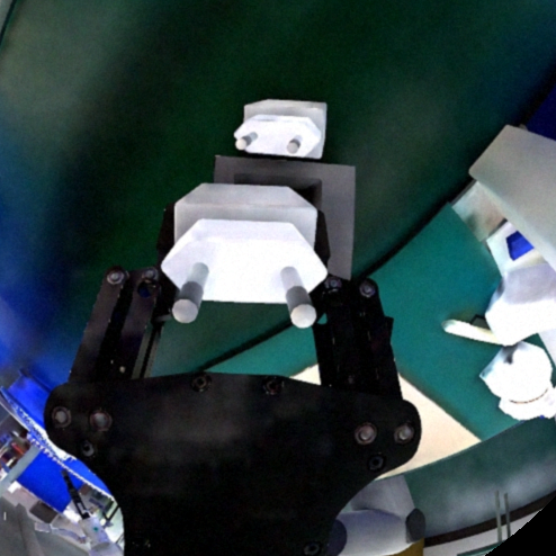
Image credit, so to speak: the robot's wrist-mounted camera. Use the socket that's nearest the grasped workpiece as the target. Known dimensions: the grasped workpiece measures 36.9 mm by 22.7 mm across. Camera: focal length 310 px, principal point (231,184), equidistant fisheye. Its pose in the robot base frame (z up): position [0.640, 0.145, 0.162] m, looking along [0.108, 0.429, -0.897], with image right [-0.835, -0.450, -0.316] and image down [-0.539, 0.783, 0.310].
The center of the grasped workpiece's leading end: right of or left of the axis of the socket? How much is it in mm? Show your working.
Leading end at (244,212), socket at (277,204)
Gap along the axis ≈ 7.4 mm
Pushed straight in, it lands at (244,213)
Its miss has a component of 33.4 px left
Scale that way ≈ 2.28 px/mm
Offset = 33.4 / 2.28 = 14.6 mm
=> 14.6 mm left
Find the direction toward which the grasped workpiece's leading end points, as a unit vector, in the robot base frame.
[0.13, 0.33, -0.93]
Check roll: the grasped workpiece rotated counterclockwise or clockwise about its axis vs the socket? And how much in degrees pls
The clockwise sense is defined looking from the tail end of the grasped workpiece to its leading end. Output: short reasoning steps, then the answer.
Across its leading end, its midline runs from (199,209) to (288,213)
Matched to the socket, that would run from (199,208) to (288,214)
So it's rolled about 1° counterclockwise
=> 1° counterclockwise
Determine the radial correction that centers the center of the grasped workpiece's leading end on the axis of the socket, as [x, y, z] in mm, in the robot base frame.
[-10.2, -9.4, -5.8]
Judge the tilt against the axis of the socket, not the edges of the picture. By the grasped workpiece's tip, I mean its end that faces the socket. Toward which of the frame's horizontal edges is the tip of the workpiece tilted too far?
Toward the top edge
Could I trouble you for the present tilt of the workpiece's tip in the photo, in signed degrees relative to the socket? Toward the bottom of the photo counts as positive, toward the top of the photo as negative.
-14°
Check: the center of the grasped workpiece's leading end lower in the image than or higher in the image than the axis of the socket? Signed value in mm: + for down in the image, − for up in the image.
3.7
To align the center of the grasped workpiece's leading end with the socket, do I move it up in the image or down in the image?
up
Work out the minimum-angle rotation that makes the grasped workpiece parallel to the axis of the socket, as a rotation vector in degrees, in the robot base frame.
[12, 6, 4]
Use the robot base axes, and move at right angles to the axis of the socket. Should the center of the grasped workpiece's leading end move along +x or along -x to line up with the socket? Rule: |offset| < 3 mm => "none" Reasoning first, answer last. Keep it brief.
Move right ≈ 14.6 mm, along [-0.84, -0.47, -0.29]
Move down in the image ≈ -3.7 mm, along [-0.55, 0.71, 0.44]
x: 14.6 × -0.84 + -3.7 × -0.55 = -10.2 mm
=> -x
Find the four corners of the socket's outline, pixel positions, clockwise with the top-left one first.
(234,172), (322,178), (319,235), (230,230)
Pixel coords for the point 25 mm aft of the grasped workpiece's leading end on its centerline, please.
(244,226)
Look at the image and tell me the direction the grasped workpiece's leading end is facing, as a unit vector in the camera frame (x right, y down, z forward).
[0.04, -0.10, 0.99]
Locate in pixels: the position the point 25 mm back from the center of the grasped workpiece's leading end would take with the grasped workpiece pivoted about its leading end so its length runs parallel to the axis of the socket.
(244,207)
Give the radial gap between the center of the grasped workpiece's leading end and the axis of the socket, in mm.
15.1
